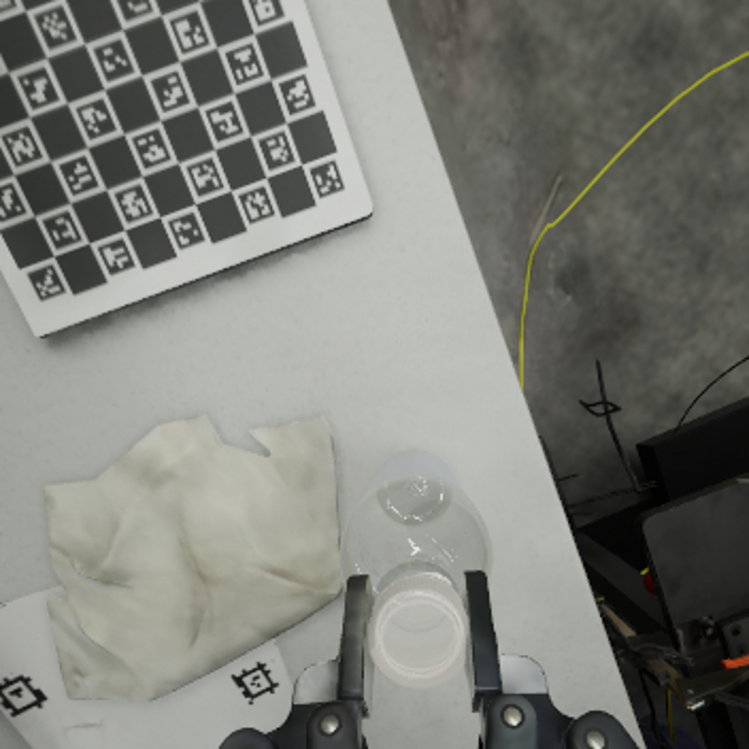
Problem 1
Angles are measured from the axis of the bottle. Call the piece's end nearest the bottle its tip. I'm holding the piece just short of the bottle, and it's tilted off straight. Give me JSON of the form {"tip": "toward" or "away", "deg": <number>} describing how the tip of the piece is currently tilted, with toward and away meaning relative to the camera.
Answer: {"tip": "away", "deg": 8}
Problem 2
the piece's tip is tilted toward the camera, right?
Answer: no
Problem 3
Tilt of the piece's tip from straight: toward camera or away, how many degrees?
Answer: Away, 8°
